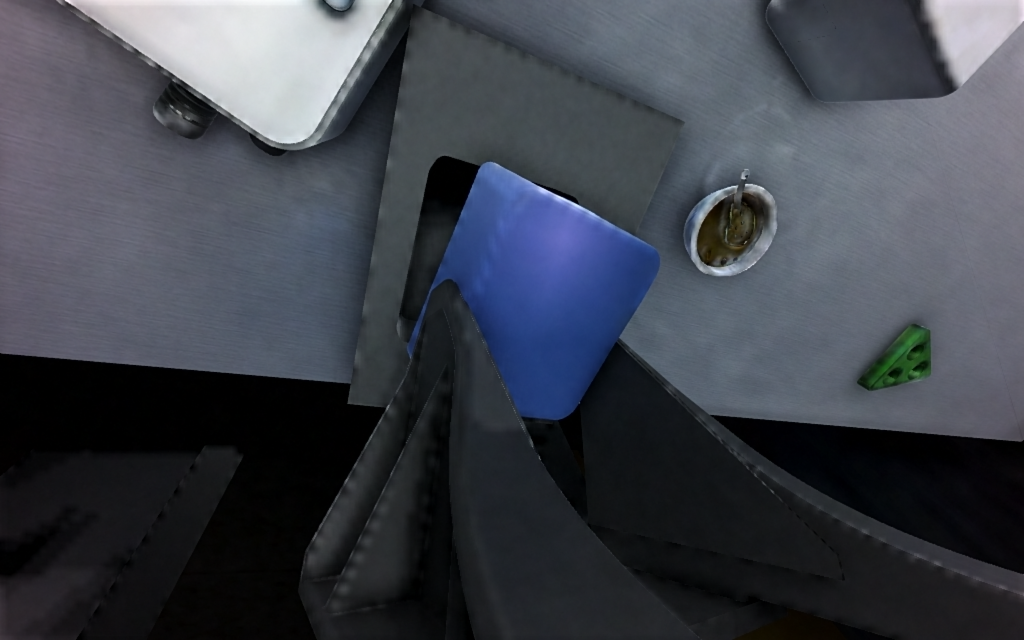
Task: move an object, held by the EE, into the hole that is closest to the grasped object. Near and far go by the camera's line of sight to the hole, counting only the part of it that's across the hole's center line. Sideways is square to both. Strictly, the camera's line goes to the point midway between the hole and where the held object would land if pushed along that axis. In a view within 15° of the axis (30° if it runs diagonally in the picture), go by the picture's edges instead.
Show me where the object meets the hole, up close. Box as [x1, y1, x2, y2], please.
[300, 90, 700, 490]
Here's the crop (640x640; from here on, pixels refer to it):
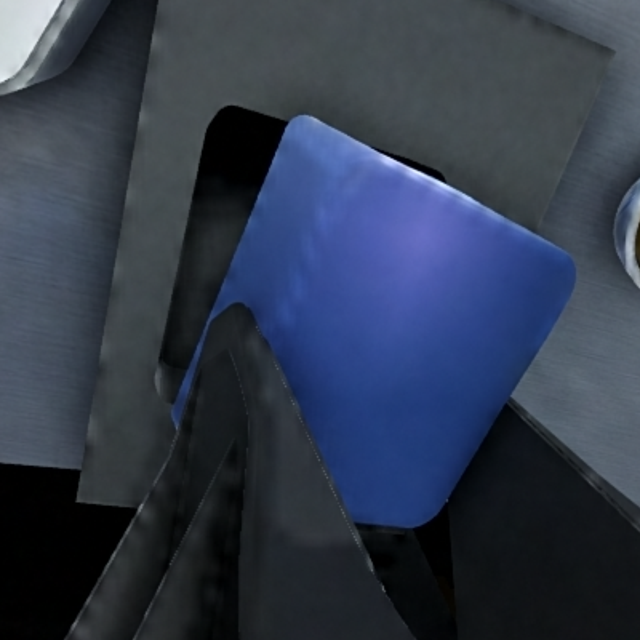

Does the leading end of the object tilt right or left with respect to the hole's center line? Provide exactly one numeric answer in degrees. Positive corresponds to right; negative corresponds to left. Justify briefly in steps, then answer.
Leading end at [332, 311]
30 mm back along its center line: [389, 371]
If it were straight, that would be at [362, 368]
The difference has a component of 23.0 px right
At about 5.06 px/mm, that's 23.0 / 5.06 = 4.5 mm
Its tail end leans asin(4.5 / 30) = 9° that way, so its leading end points left
Final answer: -9

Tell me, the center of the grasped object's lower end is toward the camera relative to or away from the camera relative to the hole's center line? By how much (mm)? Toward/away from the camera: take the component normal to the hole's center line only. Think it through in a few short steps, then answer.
Leading end at [332, 311], hole at [299, 291]
Gap along the axis ≈ 11.0 mm
Pushed straight in, it lands at [323, 294]
Its miss has a component of 13.8 px away from the camera
Scale that way ≈ 3.69 px/mm
Offset = 13.8 / 3.69 = 3.7 mm
Final answer: Away, 3.7 mm

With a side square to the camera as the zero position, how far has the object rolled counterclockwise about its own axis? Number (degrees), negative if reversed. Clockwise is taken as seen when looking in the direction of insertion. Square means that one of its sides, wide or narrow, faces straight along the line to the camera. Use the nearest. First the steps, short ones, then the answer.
Across its leading end, its midline runs from [271, 438] to [402, 162]
Square to the camera, that would run from [221, 417] to [446, 201]
So it's rolled about 25° counterclockwise
Final answer: 25

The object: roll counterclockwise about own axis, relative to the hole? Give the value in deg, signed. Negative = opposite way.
-9

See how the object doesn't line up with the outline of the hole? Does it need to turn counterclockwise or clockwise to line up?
counterclockwise

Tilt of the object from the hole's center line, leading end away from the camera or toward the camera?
Toward
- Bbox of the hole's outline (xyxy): [150, 96, 458, 433]
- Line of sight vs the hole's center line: 22°
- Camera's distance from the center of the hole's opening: 15.4 cm
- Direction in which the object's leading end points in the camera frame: [-0.39, -0.47, 0.79]
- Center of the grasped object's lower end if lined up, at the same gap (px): [306, 307]
